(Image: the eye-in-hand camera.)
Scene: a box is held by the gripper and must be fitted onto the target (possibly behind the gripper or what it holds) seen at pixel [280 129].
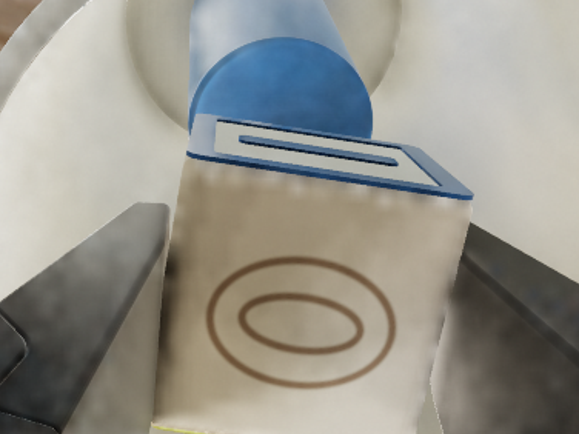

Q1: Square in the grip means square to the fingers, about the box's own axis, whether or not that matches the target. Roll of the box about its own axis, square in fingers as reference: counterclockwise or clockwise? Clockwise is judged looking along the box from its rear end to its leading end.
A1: Clockwise
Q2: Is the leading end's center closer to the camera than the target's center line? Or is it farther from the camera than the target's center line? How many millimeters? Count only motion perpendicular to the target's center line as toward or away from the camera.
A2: Farther, 4.0 mm
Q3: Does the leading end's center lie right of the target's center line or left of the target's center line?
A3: Left
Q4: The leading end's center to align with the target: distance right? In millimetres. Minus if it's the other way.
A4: 2.6
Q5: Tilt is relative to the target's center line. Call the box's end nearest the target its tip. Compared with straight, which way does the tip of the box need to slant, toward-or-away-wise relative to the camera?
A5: Toward the camera
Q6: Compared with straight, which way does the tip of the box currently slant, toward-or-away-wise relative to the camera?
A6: Away from the camera
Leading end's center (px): [284, 239]
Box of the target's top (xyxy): [187, 39, 373, 212]
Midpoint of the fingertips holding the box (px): [277, 251]
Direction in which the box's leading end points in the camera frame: [0.02, -0.24, 0.97]
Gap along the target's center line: 28.0 mm
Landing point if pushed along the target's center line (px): [268, 155]
